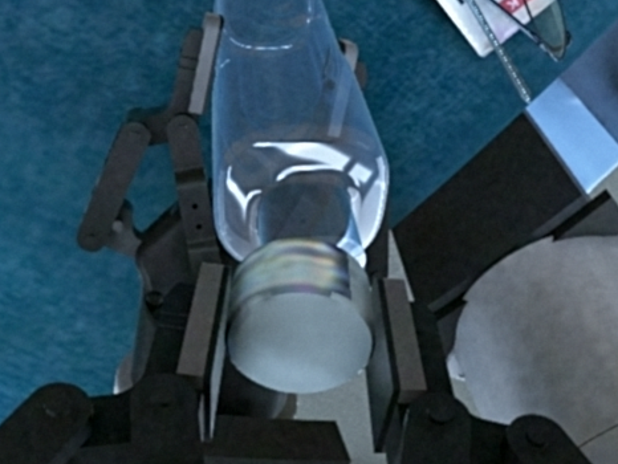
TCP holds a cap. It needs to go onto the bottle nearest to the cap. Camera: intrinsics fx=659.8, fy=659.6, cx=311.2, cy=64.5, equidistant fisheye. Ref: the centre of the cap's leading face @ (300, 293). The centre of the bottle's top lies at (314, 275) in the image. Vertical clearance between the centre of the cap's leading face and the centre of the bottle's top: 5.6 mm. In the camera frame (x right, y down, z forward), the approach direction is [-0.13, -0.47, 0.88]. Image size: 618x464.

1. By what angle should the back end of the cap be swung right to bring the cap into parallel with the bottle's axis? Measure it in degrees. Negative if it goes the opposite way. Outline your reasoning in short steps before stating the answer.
Leading end at (300, 293)
10 mm back along its center line: (300, 322)
If it were straight, that would be at (305, 325)
The difference has a component of 4.4 px left
At about 4.36 px/mm, that's 4.4 / 4.36 = 1.0 mm
Its back end leans asin(1.0 / 10) = 6° that way, so its leading end points right
Answer: +6
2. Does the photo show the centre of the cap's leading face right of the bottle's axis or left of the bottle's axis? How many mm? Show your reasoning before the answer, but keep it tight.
Leading end at (300, 293), bottle at (314, 275)
Gap along the axis ≈ 5.6 mm
Pushed straight on, it lands at (297, 277)
Its miss has a component of 17.0 px left
Scale that way ≈ 4.04 px/mm
Offset = 17.0 / 4.04 = 4.2 mm
Answer: 4.2 mm left
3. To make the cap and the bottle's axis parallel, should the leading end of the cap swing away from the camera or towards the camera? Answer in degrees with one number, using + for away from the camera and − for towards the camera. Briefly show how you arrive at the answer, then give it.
If it were straight, the cap would be seen about 48° from end-on
It's seen about 42° from end-on
Its back end leans 48 - 42 = 6° towards the camera, so its leading end points away from the camera
Answer: -6
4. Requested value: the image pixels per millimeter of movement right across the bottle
4.0
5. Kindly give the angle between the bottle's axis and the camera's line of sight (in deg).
47
